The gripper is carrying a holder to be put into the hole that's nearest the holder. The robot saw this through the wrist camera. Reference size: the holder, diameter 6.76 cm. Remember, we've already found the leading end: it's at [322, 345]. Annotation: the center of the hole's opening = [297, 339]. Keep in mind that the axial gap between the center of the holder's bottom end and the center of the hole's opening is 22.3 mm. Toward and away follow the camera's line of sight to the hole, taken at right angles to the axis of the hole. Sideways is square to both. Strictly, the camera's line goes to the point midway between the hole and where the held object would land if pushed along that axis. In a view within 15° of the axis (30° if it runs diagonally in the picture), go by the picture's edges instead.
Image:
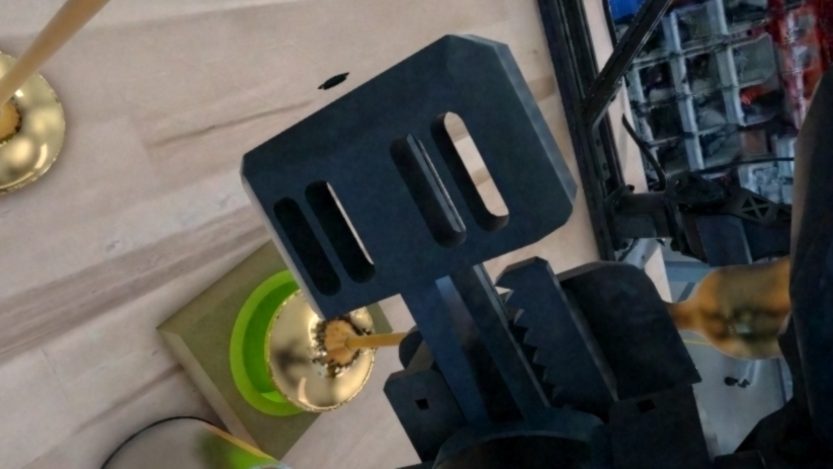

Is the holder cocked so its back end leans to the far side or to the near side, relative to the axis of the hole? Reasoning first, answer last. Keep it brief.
If it were straight, the holder would be seen about 37° from end-on
It's seen about 29° from end-on
Its back end leans 37 - 29 = 8° to the near side, so its leading end points to the far side
=> near side
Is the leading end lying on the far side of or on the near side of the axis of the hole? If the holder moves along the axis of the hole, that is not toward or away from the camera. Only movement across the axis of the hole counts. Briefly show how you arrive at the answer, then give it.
Leading end at [322, 345], hole at [297, 339]
Gap along the axis ≈ 22.3 mm
Pushed straight in, it lands at [299, 340]
Its miss has a component of 2.2 px to the far side
Scale that way ≈ 1.42 px/mm
Offset = 2.2 / 1.42 = 1.5 mm
=> far side
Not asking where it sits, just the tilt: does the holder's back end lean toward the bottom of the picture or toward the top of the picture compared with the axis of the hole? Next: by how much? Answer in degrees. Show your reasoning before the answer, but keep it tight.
Leading end at [322, 345]
50 mm back along its center line: [372, 341]
If it were straight, that would be at [382, 359]
The difference has a component of 15.4 px toward the top of the picture
At about 2.15 px/mm, that's 15.4 / 2.15 = 7.2 mm
Its back end leans asin(7.2 / 50) = 8° that way, so its leading end points toward the bottom of the picture
=> 8° up
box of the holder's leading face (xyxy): [264, 284, 372, 411]
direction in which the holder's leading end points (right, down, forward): [-0.63, 0.27, 0.73]
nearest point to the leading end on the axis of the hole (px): [319, 345]
